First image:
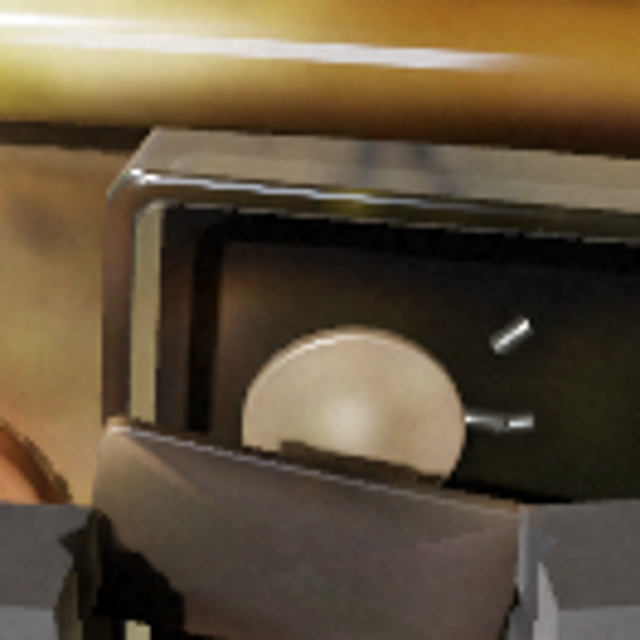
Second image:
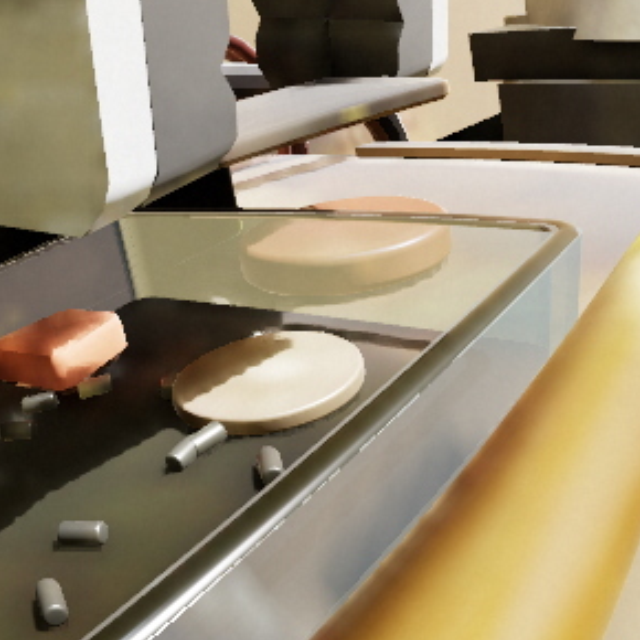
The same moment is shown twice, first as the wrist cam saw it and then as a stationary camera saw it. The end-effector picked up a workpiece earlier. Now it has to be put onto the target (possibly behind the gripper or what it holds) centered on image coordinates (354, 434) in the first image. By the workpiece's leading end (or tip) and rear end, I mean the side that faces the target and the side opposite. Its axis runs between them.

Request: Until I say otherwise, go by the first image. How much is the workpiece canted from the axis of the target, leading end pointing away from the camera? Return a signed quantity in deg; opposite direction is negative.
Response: 3
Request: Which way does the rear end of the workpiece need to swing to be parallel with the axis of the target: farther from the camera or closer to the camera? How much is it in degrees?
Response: Farther, 3 degrees
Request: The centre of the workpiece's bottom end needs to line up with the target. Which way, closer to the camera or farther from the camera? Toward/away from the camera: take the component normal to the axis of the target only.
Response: Farther
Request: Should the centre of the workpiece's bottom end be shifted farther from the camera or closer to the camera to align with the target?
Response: Farther
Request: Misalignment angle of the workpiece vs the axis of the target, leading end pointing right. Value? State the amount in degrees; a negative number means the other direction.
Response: -1
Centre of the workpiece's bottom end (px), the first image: (307, 547)
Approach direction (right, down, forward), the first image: [-0.03, -0.34, 0.94]
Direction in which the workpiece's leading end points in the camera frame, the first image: [-0.04, -0.28, 0.96]
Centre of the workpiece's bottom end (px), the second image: (289, 124)
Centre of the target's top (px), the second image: (265, 370)
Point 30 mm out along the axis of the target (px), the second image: (204, 76)
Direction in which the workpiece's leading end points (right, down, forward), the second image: [0.17, 0.87, 0.47]
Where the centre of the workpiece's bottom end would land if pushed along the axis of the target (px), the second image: (331, 359)
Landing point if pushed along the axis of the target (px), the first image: (311, 379)
